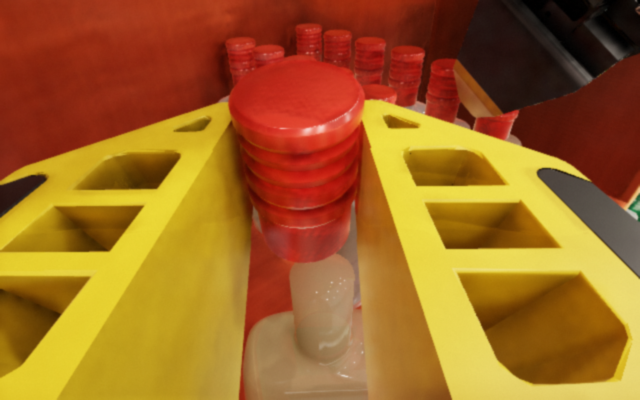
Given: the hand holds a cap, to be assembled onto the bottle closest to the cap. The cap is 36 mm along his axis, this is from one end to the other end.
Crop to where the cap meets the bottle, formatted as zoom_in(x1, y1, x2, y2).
zoom_in(140, 0, 490, 350)
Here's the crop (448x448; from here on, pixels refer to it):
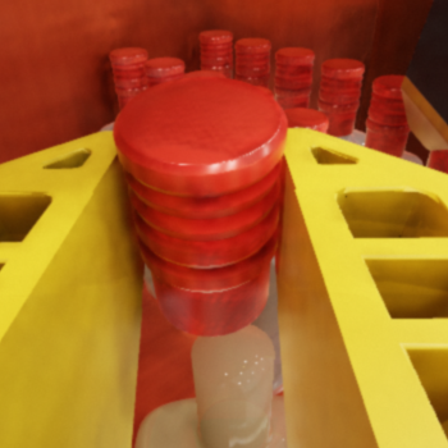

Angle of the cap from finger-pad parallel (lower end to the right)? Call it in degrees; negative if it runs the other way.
0

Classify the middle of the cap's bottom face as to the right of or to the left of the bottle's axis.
Left

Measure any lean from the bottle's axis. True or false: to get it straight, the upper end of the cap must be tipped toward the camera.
False

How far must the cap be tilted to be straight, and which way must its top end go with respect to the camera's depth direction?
10 degrees, top end away from the camera

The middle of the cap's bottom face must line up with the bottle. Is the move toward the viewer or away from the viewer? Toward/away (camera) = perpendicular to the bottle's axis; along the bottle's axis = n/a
Away

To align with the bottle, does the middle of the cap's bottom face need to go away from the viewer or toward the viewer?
Away
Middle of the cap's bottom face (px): (212,290)
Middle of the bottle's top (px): (232,351)
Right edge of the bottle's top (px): (274,350)
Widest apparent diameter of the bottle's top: 84 px
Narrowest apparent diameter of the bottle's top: 65 px
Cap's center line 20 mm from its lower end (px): (206,211)
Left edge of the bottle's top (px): (190,353)
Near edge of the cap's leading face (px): (213,338)
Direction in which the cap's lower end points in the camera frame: [0.02, 0.67, 0.74]
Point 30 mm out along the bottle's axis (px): (230,242)
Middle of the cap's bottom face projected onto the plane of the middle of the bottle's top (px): (216,362)
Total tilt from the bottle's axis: 10 degrees
